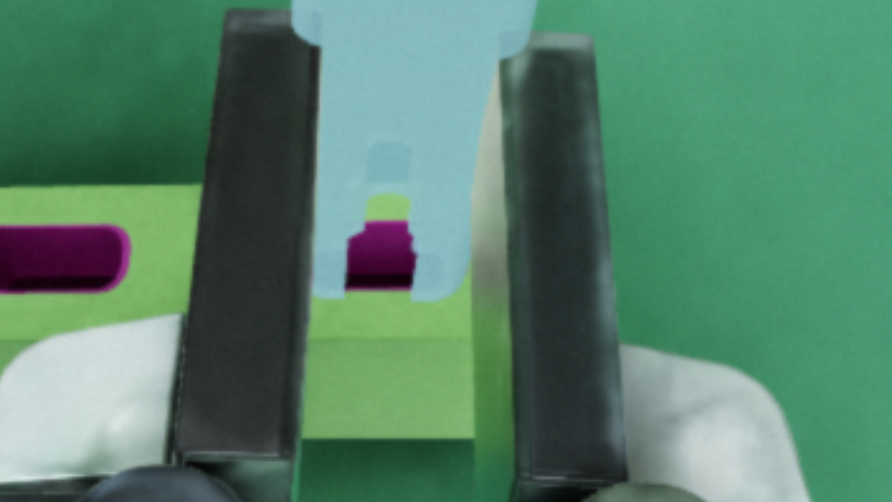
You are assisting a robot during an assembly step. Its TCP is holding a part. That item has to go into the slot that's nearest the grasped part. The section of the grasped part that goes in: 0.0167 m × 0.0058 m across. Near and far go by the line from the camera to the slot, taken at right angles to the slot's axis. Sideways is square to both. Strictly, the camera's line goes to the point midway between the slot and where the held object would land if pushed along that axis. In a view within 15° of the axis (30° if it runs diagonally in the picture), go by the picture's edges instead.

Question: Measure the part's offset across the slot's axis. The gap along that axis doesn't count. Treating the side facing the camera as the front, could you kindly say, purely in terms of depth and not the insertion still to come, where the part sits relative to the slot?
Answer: In front of it
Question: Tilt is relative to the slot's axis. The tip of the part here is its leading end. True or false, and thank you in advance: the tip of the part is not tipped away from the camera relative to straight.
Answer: False
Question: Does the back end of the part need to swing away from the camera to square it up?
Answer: Yes
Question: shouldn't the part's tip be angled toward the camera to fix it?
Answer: yes
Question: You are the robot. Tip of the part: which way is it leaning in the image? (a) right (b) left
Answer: b
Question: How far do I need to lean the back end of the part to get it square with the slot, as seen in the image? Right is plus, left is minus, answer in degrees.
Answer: -9.2°
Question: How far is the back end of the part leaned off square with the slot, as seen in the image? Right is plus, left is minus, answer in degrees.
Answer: 9.2°
